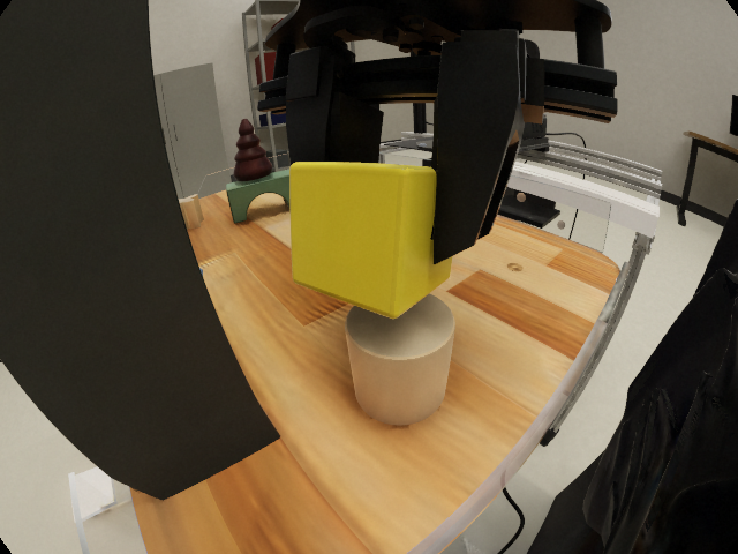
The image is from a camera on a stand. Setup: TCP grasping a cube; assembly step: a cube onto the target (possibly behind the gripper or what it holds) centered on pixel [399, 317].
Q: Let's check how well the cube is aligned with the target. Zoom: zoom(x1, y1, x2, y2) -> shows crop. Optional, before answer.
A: zoom(240, 80, 560, 400)
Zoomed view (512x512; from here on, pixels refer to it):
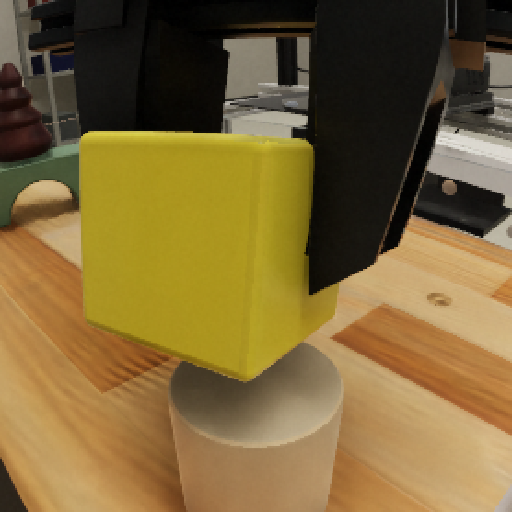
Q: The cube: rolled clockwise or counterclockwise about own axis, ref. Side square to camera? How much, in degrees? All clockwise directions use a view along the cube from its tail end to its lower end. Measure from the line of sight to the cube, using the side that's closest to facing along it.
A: Clockwise, 32.7°
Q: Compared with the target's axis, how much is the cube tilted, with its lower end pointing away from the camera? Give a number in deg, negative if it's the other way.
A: -10.8
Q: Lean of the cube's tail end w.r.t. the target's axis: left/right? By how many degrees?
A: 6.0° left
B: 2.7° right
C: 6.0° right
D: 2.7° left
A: C
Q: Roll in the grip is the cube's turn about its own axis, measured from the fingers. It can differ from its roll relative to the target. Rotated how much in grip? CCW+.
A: -4.9°
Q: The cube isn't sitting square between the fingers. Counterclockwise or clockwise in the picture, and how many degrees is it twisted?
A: Clockwise, 4.9°
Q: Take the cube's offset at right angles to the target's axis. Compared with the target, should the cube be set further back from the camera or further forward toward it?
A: Further forward
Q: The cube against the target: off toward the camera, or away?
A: away
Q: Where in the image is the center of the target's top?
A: (255, 380)
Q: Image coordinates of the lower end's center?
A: (215, 322)
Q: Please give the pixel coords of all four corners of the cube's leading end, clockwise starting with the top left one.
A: (80, 326), (196, 282), (337, 318), (247, 388)
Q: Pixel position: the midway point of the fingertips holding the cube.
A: (245, 259)
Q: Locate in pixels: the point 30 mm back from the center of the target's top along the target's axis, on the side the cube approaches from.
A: (251, 200)
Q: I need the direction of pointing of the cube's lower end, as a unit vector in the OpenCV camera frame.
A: [-0.04, 0.93, 0.36]
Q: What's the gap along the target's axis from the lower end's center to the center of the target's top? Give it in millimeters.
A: 9.4 mm
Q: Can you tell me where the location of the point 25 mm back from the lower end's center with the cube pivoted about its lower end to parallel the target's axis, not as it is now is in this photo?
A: (204, 165)
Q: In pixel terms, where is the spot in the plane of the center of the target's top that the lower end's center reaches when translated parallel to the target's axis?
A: (219, 370)
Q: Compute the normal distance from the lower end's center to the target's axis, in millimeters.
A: 6.6 mm
